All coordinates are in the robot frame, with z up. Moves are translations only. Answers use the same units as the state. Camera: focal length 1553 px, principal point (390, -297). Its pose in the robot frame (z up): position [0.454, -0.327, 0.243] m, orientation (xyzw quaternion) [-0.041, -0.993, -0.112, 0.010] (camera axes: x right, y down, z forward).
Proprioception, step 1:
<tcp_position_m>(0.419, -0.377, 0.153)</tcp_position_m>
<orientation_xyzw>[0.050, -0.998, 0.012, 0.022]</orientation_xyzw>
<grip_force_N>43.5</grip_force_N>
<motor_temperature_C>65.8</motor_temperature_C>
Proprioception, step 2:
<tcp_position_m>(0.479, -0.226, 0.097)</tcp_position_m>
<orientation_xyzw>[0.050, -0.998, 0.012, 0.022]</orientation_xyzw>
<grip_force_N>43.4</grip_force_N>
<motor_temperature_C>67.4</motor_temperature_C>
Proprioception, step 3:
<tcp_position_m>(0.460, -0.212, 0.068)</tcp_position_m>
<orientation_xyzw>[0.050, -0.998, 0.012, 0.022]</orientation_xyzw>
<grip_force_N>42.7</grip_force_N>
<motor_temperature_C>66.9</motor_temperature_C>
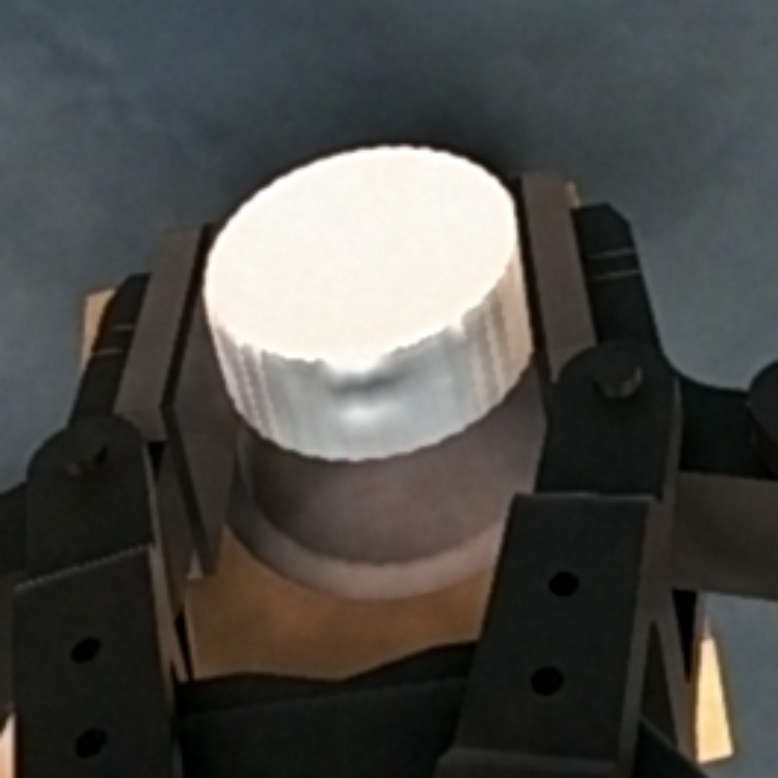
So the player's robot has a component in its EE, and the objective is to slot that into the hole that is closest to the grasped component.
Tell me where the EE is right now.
(0.460, -0.212, 0.068)

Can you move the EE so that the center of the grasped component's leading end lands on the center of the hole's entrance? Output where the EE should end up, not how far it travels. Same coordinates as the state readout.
(0.459, -0.196, 0.061)

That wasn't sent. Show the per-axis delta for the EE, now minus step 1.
(0.041, 0.165, -0.085)
